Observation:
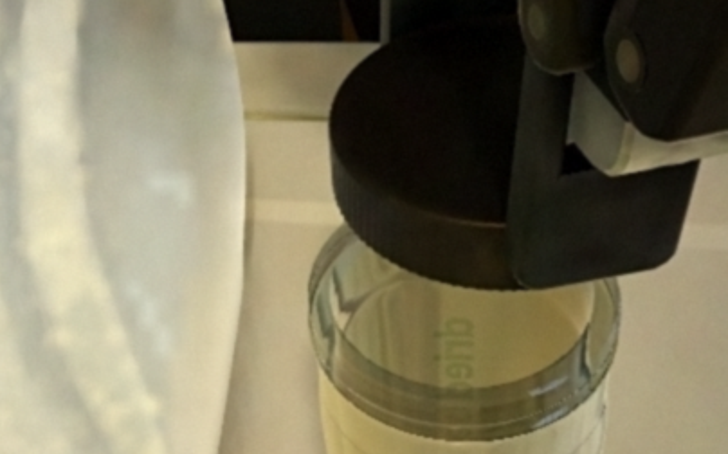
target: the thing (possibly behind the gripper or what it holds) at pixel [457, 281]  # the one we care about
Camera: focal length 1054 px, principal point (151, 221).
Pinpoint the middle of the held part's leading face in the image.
(495, 171)

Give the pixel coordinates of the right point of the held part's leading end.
(673, 172)

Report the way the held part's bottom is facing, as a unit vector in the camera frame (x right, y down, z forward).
[0.19, 0.71, 0.68]

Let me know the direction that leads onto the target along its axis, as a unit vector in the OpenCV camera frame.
[0.20, 0.70, 0.68]

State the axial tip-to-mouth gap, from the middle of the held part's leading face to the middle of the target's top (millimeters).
4.5 mm

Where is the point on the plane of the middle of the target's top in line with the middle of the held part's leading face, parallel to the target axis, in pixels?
(495, 192)

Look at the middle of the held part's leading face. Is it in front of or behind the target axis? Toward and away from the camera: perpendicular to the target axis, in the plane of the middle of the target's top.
Behind

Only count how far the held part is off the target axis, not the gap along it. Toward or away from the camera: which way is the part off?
Away from the camera

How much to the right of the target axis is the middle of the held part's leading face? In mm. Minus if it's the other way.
5.4

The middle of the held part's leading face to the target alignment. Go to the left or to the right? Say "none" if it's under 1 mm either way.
Left
